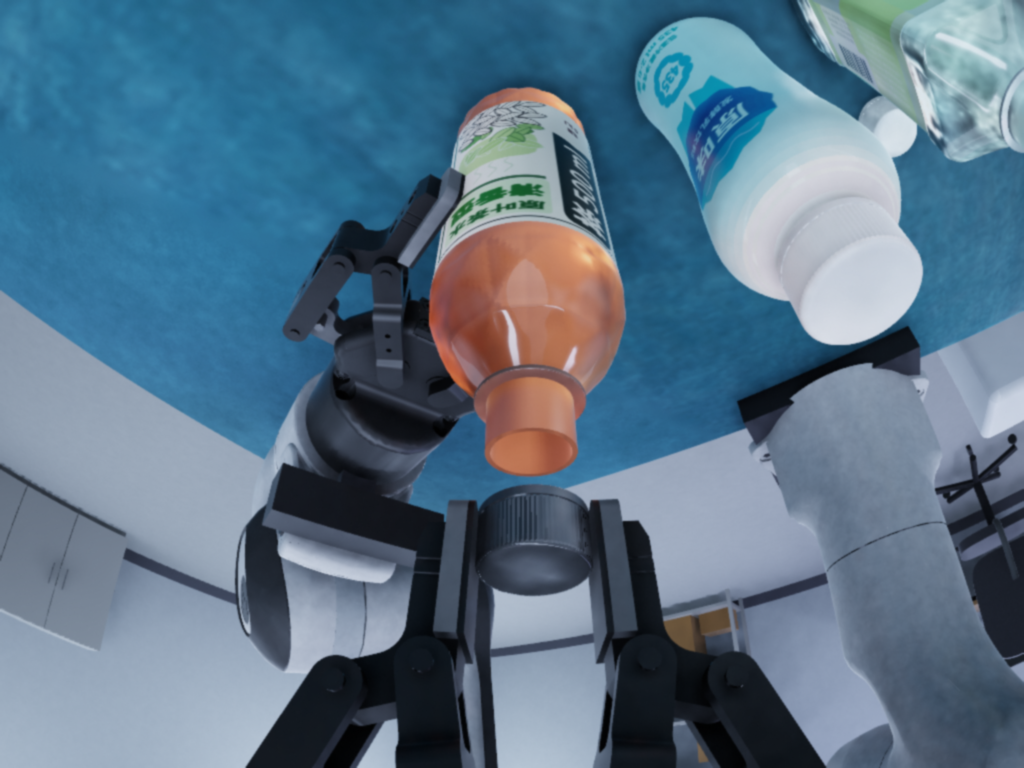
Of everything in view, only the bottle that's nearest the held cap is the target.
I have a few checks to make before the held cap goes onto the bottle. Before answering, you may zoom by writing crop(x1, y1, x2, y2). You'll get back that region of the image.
crop(400, 330, 680, 610)
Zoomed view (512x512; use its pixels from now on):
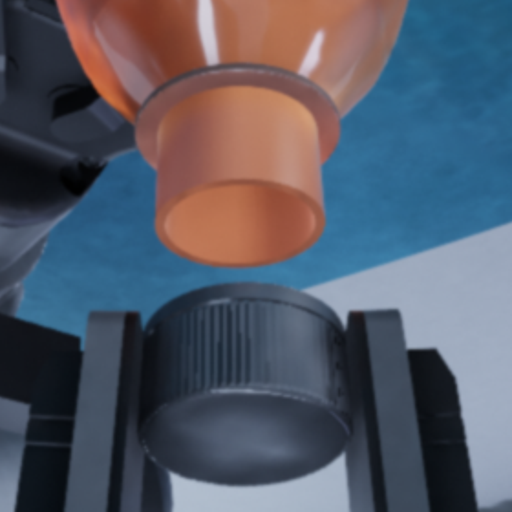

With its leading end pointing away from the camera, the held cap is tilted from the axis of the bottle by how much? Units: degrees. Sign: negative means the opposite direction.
9

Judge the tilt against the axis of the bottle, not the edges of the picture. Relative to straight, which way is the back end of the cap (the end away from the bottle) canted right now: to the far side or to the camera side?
Camera side

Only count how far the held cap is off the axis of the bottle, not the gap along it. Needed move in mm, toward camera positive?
9 mm

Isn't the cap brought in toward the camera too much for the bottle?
No

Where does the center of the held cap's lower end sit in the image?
(244, 342)

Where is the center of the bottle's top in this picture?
(240, 227)

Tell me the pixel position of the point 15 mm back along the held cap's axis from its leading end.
(245, 431)

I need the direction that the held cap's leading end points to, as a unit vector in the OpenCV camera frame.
[0.01, -0.66, 0.75]

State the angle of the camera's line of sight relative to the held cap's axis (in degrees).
56 degrees

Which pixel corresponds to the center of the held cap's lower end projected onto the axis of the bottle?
(242, 314)

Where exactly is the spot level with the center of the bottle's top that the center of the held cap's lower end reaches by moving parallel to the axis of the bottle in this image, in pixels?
(241, 258)

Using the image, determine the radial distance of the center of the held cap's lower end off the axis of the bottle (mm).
9 mm
